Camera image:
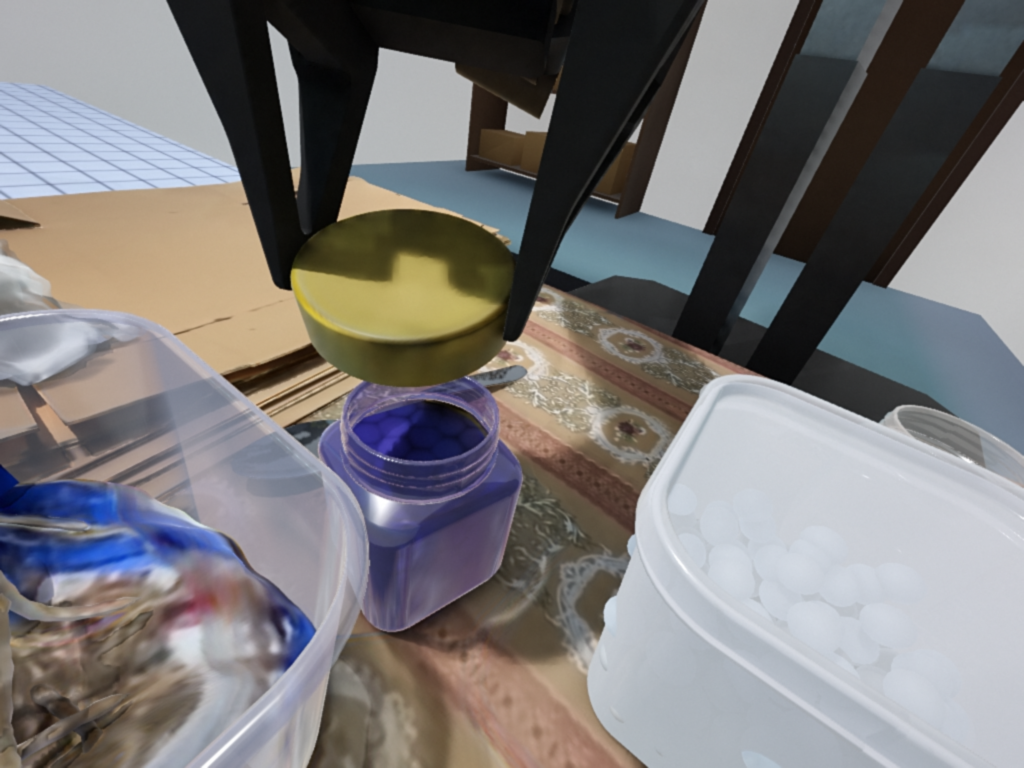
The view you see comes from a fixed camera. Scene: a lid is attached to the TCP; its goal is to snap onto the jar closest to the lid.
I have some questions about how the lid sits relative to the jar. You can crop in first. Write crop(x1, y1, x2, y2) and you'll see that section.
crop(230, 140, 610, 520)
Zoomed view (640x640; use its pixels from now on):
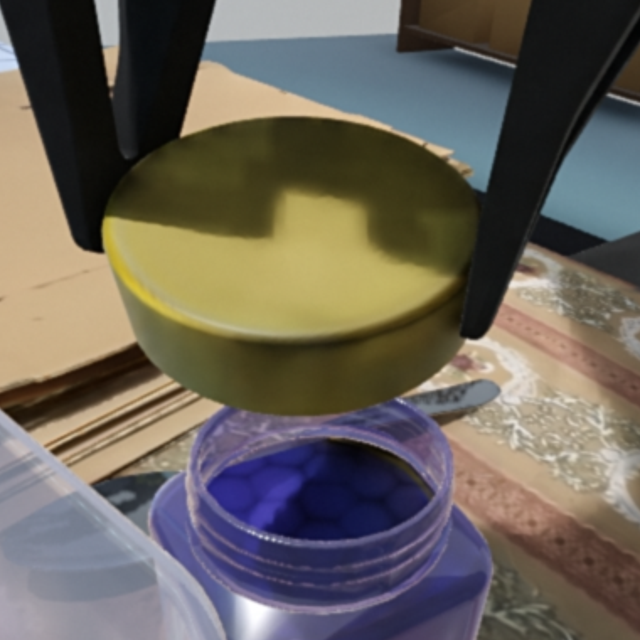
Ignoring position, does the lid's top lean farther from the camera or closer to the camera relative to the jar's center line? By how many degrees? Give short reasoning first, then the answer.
Lower end at (310, 286)
10 mm back along its center line: (306, 238)
If it were straight, that would be at (311, 230)
The difference has a component of 6.1 px closer to the camera
At about 2.54 px/mm, that's 6.1 / 2.54 = 2.4 mm
Its top leans asin(2.4 / 10) = 14° that way, so its lower end points farther from the camera
=> 14° closer
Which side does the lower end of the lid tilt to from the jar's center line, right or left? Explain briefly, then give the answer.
Lower end at (310, 286)
10 mm back along its center line: (306, 238)
If it were straight, that would be at (311, 230)
The difference has a component of 4.7 px left
At about 6.44 px/mm, that's 4.7 / 6.44 = 0.7 mm
Its top leans asin(0.7 / 10) = 4° that way, so its lower end points right
=> right
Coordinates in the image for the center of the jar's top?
(327, 450)
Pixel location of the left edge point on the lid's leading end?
(130, 283)
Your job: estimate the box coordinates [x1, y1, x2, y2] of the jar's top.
[189, 378, 453, 547]
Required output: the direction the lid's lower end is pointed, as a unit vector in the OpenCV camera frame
[-0.12, 0.63, 0.77]
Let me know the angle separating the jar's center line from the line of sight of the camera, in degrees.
50
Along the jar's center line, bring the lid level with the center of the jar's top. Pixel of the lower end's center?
(306, 451)
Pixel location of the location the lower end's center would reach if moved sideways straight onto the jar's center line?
(334, 287)
